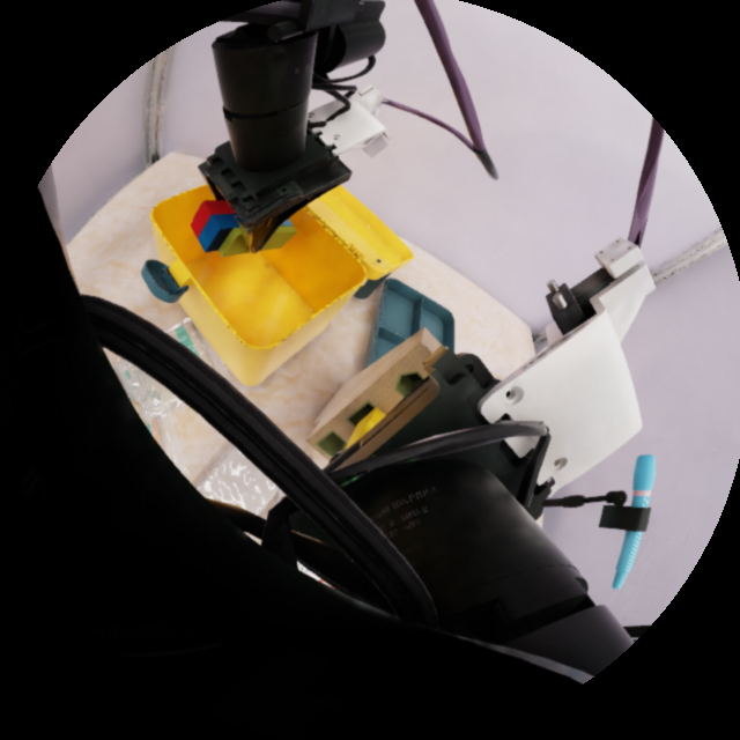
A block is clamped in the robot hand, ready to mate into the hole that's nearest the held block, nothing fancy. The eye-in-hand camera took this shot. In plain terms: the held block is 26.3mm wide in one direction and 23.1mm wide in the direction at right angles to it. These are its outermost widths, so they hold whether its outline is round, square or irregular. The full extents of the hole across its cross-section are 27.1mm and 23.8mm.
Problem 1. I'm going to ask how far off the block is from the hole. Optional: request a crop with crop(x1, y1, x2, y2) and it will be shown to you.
crop(310, 360, 430, 480)
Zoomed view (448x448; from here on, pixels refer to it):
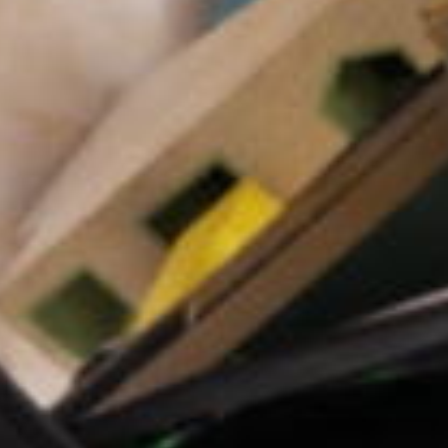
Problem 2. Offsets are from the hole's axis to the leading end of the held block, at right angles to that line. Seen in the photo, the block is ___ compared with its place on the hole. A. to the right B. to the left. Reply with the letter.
A
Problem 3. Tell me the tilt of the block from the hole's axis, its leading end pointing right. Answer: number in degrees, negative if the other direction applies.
-0.3
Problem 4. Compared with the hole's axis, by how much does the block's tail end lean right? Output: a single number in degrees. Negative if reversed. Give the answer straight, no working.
+0.3
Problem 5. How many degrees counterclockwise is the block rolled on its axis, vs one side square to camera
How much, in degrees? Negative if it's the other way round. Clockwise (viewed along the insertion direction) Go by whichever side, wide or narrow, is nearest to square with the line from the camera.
-22.8
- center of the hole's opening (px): (217, 227)
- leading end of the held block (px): (249, 240)
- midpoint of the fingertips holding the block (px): (190, 379)
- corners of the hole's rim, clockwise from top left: (143, 222), (218, 161), (295, 232), (216, 288)
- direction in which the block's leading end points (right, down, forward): [0.25, -0.40, 0.88]
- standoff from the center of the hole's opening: 0 mm
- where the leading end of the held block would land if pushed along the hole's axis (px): (250, 238)
